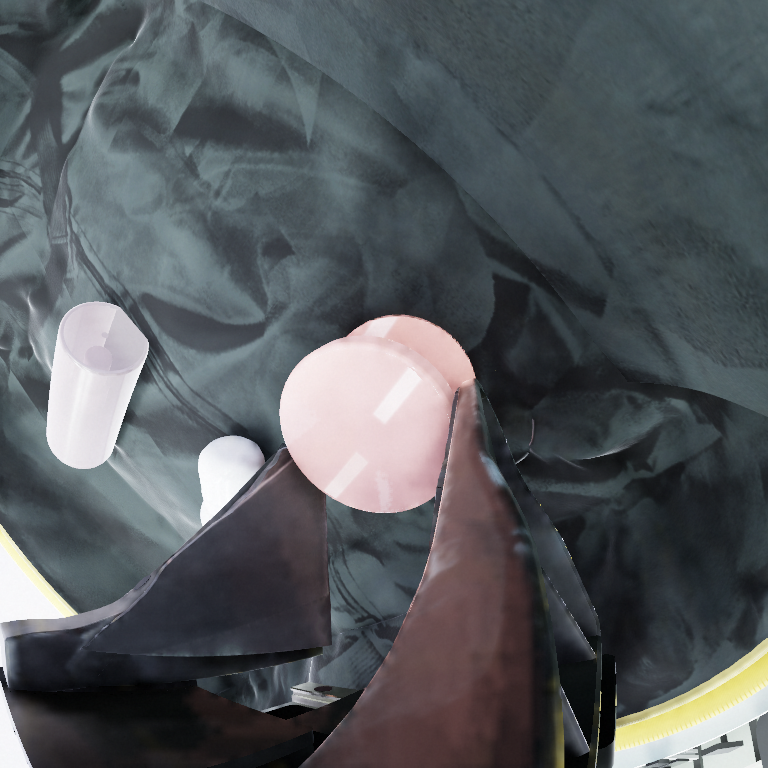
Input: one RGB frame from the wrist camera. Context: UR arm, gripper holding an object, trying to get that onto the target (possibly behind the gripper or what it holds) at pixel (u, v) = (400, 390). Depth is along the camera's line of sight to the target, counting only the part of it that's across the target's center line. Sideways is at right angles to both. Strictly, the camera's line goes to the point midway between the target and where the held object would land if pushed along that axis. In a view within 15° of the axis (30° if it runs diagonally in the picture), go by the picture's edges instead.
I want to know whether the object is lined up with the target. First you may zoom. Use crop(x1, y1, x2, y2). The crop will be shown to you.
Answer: crop(200, 210, 540, 550)
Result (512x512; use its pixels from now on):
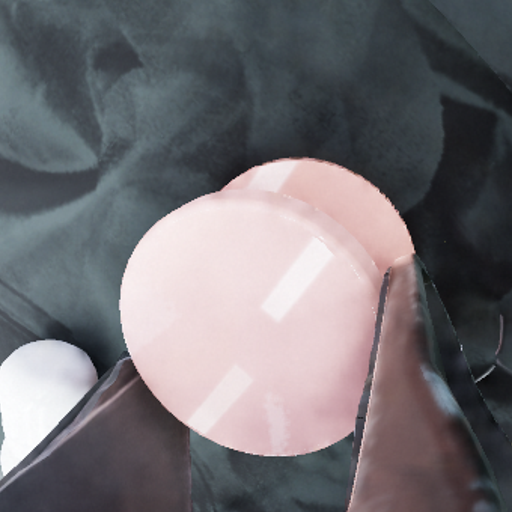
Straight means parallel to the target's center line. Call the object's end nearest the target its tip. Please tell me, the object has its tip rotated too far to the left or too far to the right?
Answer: Too far to the right.
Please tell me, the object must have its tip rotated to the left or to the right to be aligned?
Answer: To the left.
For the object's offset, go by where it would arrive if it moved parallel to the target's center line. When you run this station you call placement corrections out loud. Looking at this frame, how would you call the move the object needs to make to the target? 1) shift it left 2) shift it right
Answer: 2
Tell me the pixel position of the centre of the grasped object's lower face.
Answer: [257, 324]
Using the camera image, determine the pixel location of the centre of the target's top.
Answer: [302, 271]
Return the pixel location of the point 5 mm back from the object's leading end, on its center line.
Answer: [248, 335]
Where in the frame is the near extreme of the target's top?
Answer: [354, 173]
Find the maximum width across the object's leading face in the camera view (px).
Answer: 274
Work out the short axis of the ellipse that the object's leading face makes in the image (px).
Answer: 230
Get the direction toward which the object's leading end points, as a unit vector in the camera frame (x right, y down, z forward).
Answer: [0.31, -0.34, 0.89]
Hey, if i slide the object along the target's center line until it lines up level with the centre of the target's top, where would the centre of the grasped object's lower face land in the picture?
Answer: [289, 266]
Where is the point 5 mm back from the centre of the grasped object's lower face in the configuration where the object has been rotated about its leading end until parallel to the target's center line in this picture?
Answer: [250, 337]
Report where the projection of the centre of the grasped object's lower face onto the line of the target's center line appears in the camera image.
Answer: [271, 330]
